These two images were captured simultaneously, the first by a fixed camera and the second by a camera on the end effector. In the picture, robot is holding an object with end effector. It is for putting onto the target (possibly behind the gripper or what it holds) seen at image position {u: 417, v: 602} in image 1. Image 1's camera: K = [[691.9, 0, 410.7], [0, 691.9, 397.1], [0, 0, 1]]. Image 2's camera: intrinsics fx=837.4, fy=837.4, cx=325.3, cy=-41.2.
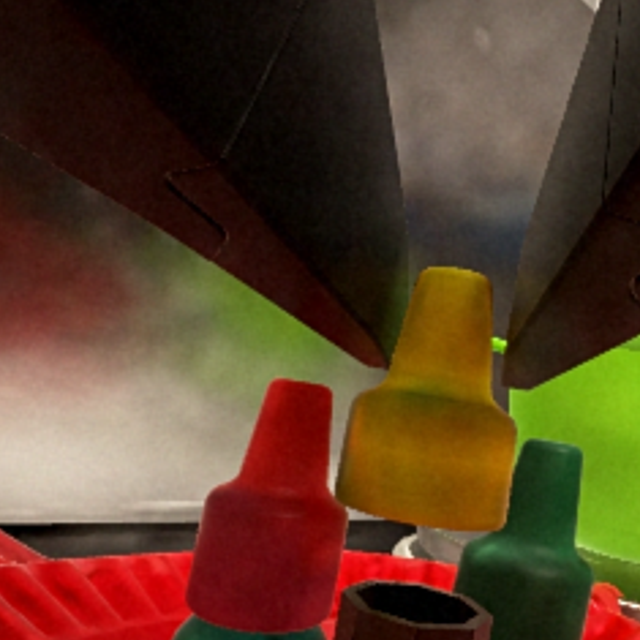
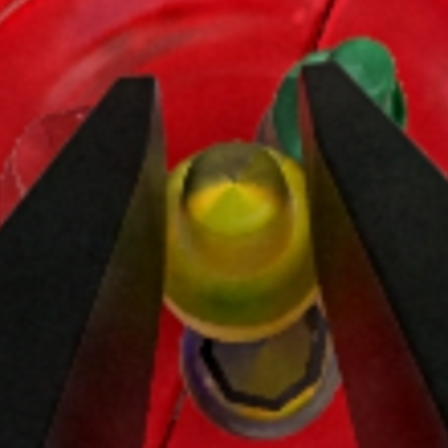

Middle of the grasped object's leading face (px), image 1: (417, 515)
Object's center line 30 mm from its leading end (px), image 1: (456, 277)
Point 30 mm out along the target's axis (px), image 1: (463, 331)
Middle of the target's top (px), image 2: (265, 339)
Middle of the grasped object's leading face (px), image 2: (241, 253)
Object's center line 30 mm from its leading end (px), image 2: (234, 189)
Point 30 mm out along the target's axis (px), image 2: (272, 317)
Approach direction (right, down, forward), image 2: [-0.08, 0.47, 0.88]
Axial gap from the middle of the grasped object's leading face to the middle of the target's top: 7.7 mm
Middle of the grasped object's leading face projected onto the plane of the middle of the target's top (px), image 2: (241, 262)
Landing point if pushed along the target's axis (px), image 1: (407, 577)
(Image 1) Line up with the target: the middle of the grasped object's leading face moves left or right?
Right
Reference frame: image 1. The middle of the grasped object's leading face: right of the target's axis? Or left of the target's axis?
Left
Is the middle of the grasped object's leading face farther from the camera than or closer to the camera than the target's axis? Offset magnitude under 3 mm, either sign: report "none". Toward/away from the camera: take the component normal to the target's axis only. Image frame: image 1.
Farther
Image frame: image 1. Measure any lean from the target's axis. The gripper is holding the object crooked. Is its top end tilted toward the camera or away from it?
away
